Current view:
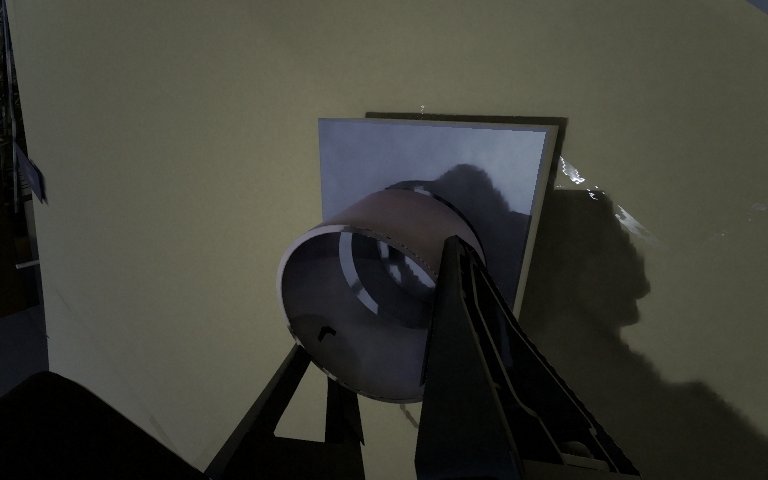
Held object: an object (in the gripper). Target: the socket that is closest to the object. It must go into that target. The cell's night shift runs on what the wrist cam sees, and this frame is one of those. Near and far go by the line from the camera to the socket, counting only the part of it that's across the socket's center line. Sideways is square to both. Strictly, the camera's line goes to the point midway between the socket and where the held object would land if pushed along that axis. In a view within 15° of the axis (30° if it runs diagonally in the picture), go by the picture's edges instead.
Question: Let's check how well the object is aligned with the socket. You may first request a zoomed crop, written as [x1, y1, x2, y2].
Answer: [280, 120, 600, 440]
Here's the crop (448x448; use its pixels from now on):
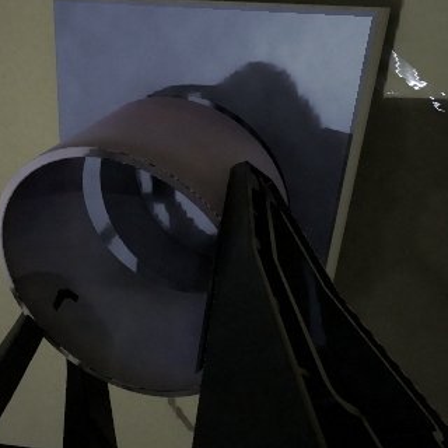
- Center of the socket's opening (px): [184, 198]
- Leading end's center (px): [173, 205]
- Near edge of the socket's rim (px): [261, 137]
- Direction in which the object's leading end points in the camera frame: [0.41, -0.39, 0.83]
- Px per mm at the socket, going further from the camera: 2.1
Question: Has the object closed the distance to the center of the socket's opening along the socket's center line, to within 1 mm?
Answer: No
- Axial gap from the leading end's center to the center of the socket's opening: 14.4 mm
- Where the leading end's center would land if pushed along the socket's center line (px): [190, 192]
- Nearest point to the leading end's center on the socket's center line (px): [167, 212]
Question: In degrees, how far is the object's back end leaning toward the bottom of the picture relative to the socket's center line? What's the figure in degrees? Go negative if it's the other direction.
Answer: 7
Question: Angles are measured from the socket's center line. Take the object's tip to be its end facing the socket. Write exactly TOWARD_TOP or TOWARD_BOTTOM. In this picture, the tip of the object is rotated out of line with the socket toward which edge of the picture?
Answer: TOWARD_TOP
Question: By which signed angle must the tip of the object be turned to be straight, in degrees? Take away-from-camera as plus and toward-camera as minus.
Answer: -2°
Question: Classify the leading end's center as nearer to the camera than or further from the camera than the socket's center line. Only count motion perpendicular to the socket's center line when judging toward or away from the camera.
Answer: Nearer
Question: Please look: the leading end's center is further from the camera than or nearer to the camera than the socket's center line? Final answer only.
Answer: Nearer
